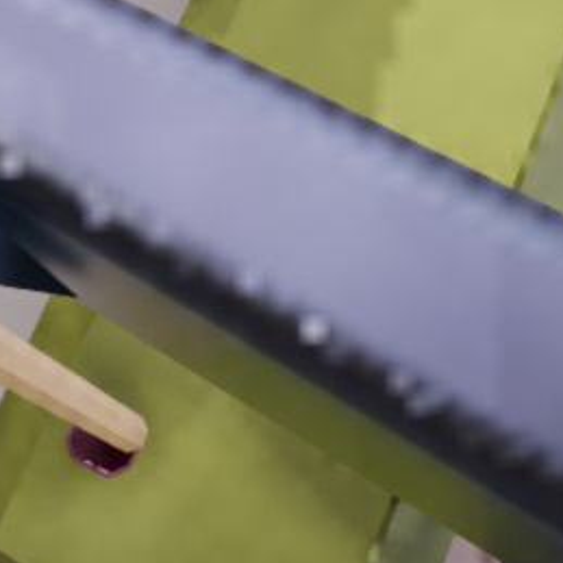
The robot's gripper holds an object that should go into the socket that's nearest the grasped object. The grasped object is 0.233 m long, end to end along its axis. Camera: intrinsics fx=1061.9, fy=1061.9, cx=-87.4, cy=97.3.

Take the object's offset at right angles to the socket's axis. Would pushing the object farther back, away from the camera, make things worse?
No

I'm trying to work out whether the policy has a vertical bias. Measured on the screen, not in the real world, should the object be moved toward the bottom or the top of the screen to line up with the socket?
Bottom

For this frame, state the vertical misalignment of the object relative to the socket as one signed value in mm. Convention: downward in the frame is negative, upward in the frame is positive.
+1.9 mm

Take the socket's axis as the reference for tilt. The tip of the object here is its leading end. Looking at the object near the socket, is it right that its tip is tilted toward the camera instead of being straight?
Yes

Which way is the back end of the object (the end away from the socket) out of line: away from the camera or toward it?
Away from the camera

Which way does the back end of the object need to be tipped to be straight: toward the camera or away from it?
The back end needs to be tipped toward the camera.
